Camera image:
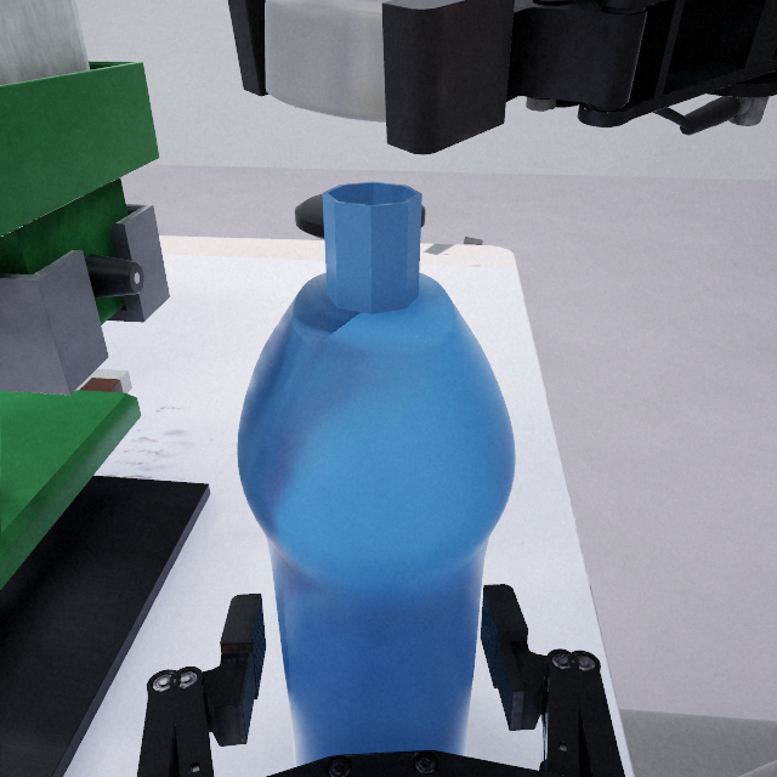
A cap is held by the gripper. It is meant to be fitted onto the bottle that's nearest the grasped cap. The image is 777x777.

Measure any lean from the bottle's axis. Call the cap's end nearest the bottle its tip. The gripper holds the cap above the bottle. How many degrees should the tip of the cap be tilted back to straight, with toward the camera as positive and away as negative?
+4.3°
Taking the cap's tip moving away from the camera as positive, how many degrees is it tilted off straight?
4.3°
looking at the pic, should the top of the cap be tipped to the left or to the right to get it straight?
left
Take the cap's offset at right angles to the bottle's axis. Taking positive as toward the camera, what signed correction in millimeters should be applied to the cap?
-2 mm
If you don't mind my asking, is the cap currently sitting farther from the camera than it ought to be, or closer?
closer
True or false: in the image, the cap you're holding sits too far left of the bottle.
True
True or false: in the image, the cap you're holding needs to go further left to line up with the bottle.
False
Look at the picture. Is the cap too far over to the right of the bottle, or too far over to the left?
left
